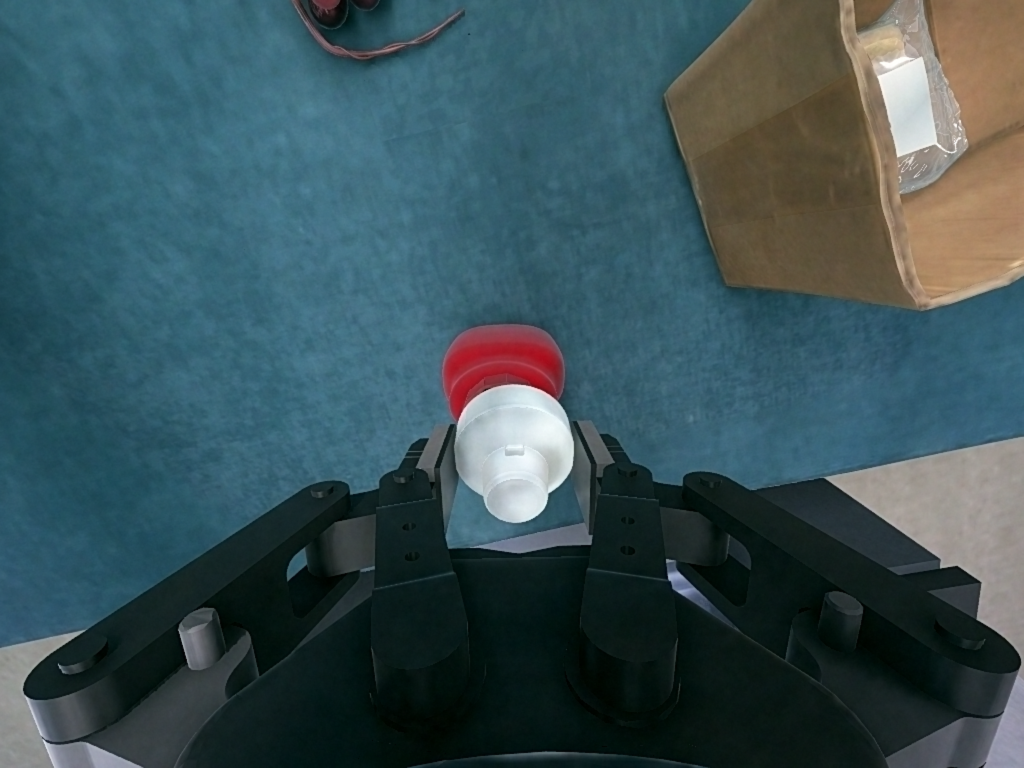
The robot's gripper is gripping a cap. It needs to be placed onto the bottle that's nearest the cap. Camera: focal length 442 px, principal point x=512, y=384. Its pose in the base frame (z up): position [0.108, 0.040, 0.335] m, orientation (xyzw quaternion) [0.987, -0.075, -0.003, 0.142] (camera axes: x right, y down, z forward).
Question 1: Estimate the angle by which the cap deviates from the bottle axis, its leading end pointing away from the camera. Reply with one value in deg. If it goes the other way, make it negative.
-12
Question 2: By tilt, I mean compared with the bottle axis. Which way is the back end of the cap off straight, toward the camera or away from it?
Away from the camera, by 12°.
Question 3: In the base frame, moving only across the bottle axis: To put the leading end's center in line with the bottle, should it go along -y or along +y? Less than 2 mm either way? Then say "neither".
-y
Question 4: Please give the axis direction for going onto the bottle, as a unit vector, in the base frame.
[0.00, 0.00, -1.00]
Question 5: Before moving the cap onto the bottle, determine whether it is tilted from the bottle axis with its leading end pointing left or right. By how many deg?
0°
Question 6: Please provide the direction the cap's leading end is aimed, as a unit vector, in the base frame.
[0.03, 0.21, -0.98]
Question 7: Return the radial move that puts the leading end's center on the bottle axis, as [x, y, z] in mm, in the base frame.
[-4.1, -2.6, 0.0]
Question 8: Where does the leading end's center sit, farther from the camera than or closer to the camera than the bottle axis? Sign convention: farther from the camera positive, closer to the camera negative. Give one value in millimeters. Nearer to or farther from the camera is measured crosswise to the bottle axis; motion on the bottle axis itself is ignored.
-3.1
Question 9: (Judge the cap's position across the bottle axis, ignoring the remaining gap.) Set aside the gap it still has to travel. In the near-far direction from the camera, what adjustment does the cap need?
Move it farther from the camera.
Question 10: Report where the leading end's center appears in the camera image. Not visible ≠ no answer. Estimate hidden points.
x=513, y=432
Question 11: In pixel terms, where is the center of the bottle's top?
x=503, y=423
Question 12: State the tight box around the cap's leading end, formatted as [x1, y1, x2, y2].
[457, 384, 569, 476]
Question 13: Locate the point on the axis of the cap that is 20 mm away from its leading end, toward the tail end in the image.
x=514, y=467
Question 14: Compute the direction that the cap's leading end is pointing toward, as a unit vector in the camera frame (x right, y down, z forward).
[-0.02, -0.48, 0.88]
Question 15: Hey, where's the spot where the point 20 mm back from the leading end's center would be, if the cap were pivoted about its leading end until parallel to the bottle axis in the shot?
x=514, y=456
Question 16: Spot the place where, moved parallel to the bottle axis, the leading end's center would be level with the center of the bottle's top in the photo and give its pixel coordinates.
x=512, y=416
